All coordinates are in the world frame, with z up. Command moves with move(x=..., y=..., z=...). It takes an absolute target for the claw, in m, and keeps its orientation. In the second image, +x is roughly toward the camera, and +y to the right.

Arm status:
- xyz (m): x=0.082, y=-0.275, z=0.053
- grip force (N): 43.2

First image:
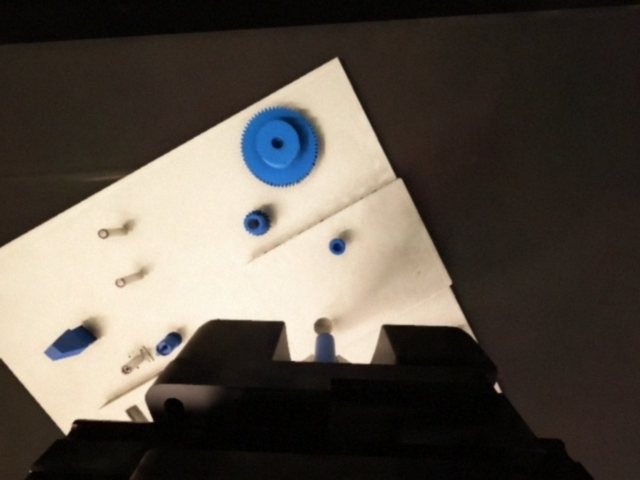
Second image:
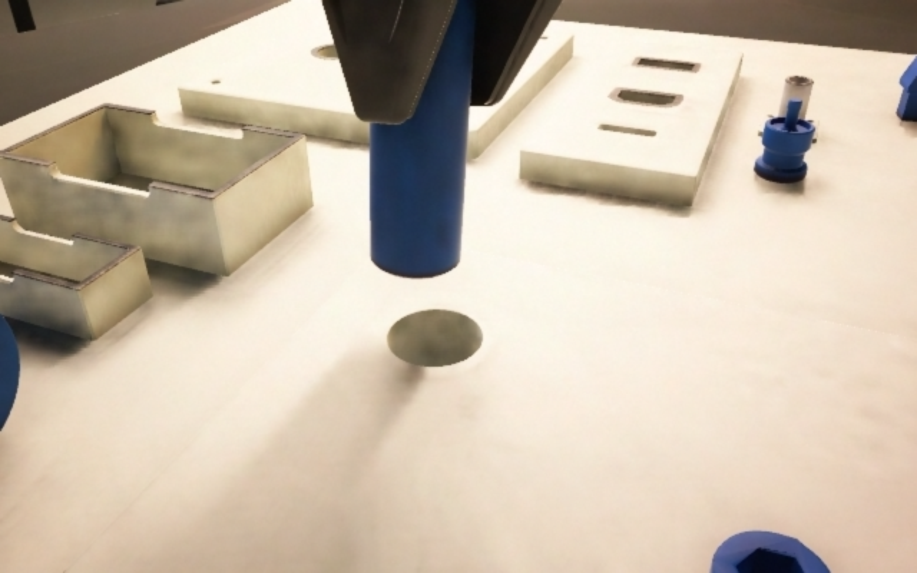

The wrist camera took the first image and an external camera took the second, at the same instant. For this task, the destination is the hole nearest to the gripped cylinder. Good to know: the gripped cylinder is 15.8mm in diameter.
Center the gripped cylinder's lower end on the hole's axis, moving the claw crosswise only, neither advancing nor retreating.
move(x=0.086, y=-0.272, z=0.053)
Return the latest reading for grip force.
43.2 N
